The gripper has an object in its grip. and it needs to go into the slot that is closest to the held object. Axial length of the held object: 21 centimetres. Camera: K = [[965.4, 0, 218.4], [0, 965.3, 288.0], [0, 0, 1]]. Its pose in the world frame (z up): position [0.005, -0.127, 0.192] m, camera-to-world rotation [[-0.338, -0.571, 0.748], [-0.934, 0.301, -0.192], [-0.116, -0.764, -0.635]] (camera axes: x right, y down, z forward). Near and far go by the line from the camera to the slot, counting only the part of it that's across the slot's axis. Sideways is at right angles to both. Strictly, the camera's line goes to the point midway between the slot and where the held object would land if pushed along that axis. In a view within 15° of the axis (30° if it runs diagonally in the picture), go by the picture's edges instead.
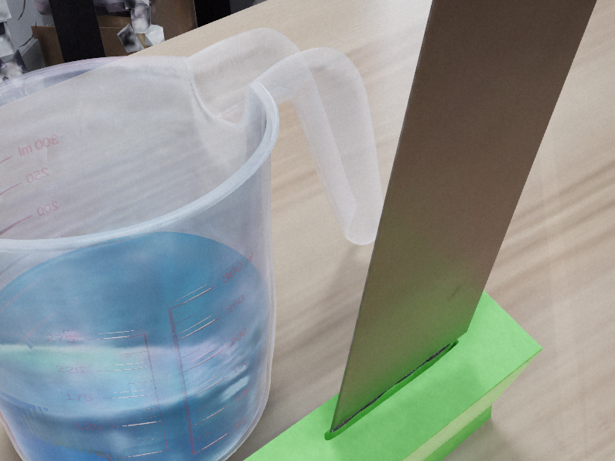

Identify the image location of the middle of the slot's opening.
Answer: (394,386)
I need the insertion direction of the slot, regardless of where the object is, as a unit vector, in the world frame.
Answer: [0.35, 0.19, -0.92]
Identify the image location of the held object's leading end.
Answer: (400,381)
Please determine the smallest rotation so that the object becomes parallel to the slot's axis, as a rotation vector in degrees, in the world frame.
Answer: [6, -8, 1]
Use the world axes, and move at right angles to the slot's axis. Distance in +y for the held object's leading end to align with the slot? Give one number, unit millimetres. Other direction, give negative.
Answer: 0.2
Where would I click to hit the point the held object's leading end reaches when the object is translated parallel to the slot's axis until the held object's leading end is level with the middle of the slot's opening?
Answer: (396,387)
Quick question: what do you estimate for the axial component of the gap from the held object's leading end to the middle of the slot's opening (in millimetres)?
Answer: 2.9 mm
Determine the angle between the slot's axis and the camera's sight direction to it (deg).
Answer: 36°
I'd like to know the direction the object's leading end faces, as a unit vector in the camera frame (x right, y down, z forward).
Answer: [-0.05, 0.64, 0.76]
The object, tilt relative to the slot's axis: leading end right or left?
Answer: Right
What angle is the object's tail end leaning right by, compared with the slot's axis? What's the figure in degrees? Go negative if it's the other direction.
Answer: -10
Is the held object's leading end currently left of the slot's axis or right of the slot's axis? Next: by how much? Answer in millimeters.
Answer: Right, 0.4 mm
